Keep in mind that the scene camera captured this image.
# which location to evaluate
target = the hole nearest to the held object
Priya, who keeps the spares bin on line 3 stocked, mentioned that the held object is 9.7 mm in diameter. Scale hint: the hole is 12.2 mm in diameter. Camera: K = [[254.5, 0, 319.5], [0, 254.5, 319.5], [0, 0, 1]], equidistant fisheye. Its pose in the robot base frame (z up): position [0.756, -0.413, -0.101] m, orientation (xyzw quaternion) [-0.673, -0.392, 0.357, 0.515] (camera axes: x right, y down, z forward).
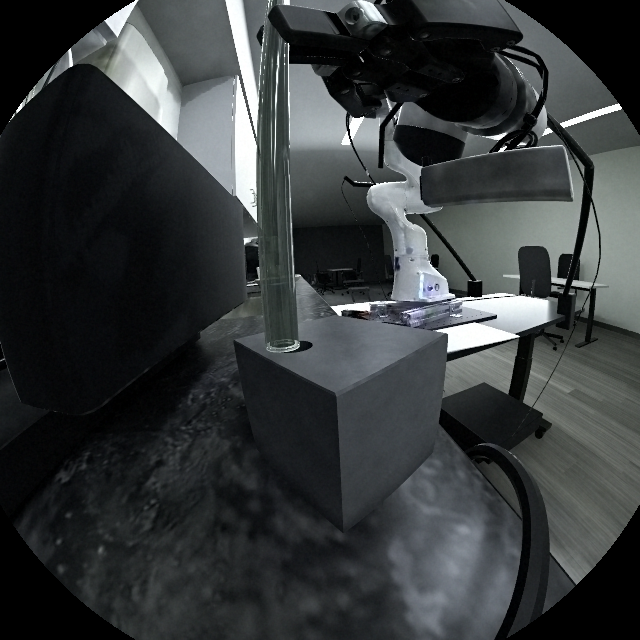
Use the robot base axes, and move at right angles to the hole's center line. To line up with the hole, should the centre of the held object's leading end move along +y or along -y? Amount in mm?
5.3 mm +y

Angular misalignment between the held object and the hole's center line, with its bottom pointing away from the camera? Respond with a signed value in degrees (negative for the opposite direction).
-0.5

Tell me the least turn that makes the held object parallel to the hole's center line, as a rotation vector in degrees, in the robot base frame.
[2, 0, 0]

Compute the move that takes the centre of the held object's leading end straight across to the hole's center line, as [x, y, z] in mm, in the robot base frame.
[-6.1, 5.3, 0.0]

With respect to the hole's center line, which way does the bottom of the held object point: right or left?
left

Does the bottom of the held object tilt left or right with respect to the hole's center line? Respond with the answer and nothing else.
left

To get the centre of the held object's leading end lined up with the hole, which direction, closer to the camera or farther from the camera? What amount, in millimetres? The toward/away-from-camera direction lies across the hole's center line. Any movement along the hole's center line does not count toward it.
7.3 mm farther

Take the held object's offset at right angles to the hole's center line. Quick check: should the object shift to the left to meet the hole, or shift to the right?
It should shift to the right.

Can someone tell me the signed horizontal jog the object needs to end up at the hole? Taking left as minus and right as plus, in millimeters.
+3.3 mm
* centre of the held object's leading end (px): [282, 346]
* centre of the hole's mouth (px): [293, 346]
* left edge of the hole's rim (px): [274, 348]
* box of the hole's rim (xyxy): [274, 340, 312, 352]
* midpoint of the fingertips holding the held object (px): [272, 33]
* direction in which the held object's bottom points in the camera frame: [0.05, 0.98, 0.20]
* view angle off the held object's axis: 72.9°
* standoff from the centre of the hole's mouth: 2.6 mm
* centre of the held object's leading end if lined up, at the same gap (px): [292, 338]
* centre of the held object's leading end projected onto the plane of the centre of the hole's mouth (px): [283, 355]
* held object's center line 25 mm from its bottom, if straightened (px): [273, 258]
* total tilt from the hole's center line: 1.9°
